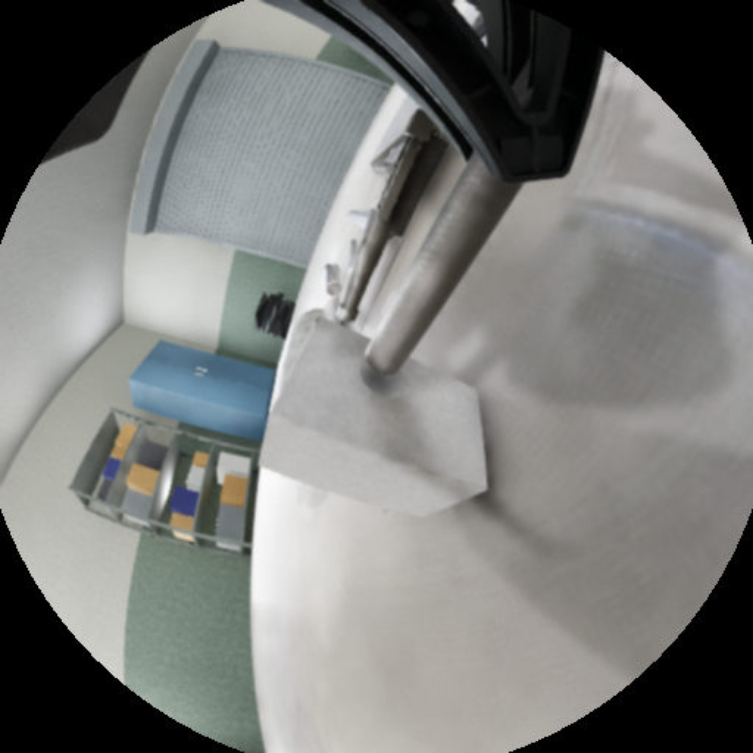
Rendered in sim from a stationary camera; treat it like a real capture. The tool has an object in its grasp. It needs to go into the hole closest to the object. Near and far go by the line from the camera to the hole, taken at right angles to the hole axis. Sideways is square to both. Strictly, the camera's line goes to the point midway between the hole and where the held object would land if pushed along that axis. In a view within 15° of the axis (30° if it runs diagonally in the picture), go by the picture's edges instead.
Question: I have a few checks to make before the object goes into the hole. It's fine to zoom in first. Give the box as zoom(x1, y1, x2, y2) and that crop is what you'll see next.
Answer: zoom(330, 190, 560, 420)
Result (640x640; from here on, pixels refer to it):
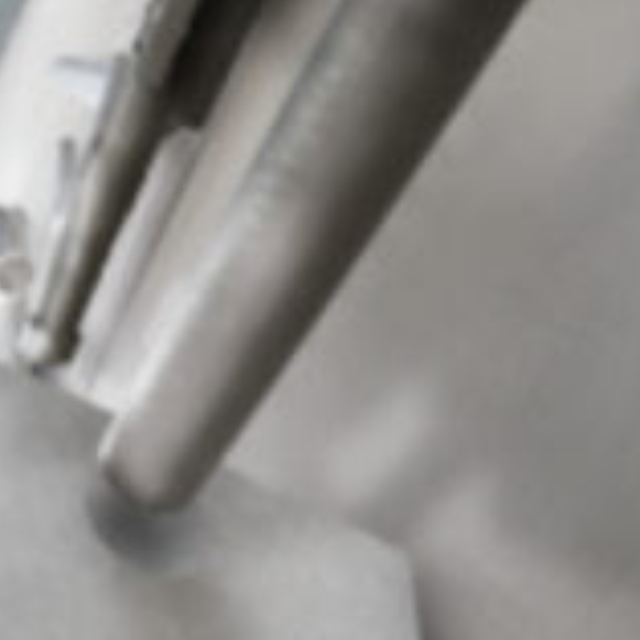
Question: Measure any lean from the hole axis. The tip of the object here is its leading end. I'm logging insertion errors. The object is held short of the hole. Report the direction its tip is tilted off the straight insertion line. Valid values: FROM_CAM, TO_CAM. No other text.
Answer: FROM_CAM
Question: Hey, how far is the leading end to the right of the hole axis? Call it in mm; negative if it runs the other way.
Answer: -2.8
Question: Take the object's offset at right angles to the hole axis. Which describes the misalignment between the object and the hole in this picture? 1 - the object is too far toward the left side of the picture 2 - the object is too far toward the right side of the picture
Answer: 1
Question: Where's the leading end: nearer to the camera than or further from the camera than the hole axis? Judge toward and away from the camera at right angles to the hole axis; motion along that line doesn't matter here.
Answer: nearer
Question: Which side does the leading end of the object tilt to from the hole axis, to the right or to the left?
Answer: right
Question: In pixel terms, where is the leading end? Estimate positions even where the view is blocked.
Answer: (146, 475)
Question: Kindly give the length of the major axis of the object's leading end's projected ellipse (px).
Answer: 109
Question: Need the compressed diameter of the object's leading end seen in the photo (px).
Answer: 72
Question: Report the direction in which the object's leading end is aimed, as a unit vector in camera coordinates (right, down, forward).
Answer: [-0.37, 0.61, 0.70]
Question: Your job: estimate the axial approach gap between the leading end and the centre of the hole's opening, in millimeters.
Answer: 5.6
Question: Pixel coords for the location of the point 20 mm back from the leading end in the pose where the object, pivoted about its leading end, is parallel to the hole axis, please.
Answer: (252, 326)
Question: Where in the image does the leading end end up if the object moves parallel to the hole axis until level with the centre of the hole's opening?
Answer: (123, 509)
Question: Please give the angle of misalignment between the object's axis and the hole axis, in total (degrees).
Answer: 4
